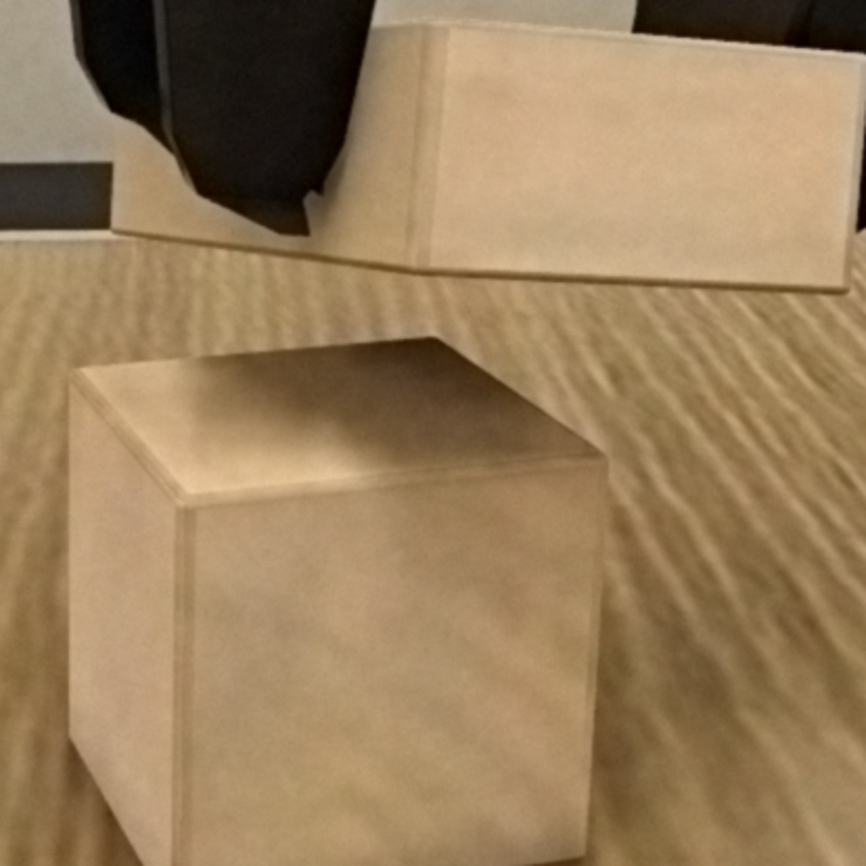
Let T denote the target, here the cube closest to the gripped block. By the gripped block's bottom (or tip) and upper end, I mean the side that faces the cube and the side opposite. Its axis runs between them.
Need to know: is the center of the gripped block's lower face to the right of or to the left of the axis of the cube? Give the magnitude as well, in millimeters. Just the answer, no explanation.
7 mm right
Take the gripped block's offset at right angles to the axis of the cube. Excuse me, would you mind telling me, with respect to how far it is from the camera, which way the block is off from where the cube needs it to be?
Too far from the camera
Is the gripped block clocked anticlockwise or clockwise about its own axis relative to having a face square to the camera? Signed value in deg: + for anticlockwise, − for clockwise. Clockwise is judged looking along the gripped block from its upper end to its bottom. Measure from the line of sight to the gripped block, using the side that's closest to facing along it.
24.3
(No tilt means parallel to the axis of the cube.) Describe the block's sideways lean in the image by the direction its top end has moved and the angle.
Right, 2.9°
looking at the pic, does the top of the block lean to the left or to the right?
right
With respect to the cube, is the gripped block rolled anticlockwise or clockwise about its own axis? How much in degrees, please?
2.0° anticlockwise
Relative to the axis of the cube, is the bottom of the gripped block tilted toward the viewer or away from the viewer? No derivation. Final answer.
toward
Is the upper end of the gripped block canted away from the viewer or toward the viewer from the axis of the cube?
away
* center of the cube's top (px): (323, 406)
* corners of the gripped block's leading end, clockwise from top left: (106, 234), (434, 250), (855, 296), (415, 276)
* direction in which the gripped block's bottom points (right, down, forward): [-0.06, 0.99, 0.15]
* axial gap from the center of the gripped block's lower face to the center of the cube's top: 9 mm
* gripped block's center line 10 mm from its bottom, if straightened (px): (430, 116)
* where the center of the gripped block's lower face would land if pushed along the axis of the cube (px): (424, 381)
